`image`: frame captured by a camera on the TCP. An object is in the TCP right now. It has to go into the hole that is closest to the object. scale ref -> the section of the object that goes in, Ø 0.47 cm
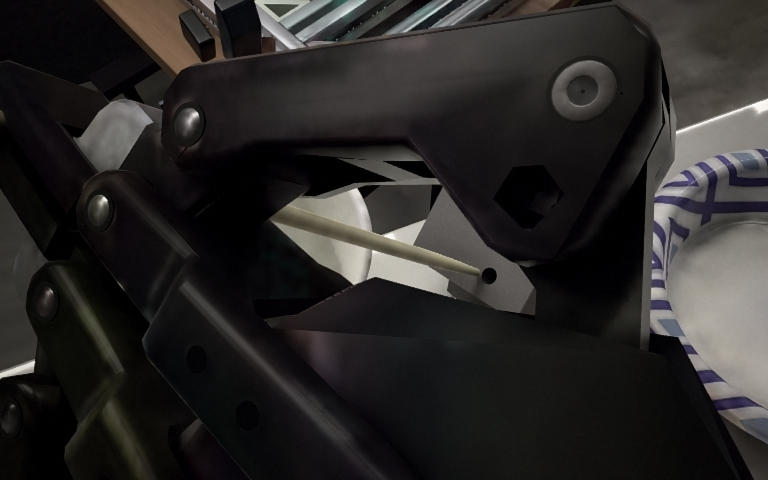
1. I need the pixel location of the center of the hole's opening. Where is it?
(489, 276)
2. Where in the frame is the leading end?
(477, 272)
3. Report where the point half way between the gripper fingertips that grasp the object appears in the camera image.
(34, 108)
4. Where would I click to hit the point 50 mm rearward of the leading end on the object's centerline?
(402, 249)
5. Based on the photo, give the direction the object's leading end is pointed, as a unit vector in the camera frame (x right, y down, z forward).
[0.60, 0.19, 0.78]
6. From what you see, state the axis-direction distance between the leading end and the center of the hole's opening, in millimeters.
2.1 mm
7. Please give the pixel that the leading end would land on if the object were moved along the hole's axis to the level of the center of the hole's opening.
(480, 273)
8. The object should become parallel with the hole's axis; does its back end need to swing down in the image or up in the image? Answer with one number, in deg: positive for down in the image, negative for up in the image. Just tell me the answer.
0
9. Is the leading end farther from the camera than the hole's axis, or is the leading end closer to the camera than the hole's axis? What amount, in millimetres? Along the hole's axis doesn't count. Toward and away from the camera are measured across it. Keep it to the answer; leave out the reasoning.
farther, 4.0 mm
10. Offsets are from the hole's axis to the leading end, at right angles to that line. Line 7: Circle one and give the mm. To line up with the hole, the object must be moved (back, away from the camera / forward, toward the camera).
Forward, toward the camera, 4.0 mm
